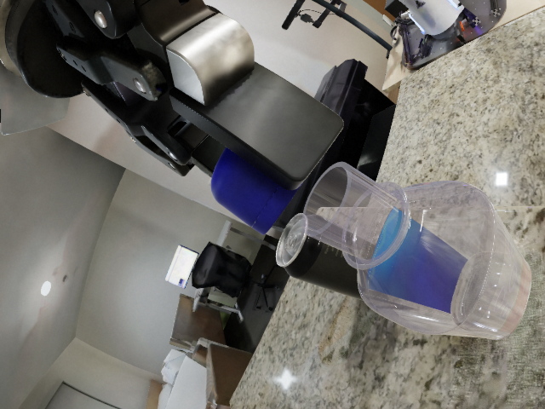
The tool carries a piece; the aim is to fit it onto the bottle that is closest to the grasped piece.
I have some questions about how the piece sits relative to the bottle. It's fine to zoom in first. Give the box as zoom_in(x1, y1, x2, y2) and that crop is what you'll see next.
zoom_in(220, 100, 400, 280)
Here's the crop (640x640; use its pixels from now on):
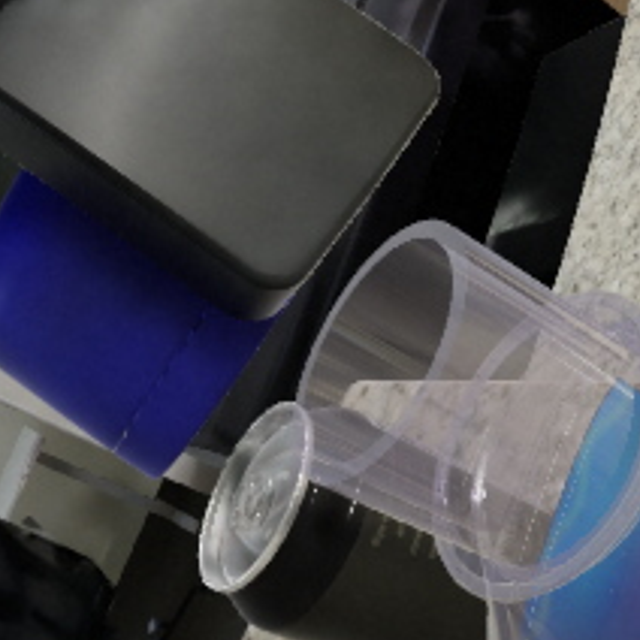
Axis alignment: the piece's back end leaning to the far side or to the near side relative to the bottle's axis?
Far side
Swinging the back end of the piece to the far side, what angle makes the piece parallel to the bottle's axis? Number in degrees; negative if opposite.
-15
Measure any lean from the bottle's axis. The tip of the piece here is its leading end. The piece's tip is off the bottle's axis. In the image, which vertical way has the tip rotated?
Down
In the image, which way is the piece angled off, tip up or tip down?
Tip down
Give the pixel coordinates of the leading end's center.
(260, 324)
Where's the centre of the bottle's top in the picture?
(371, 348)
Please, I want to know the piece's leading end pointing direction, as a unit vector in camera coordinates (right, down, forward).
[0.83, 0.56, 0.01]
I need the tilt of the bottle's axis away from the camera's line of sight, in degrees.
65 deg
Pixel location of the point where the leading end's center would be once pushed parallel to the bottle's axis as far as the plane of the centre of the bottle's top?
(360, 376)
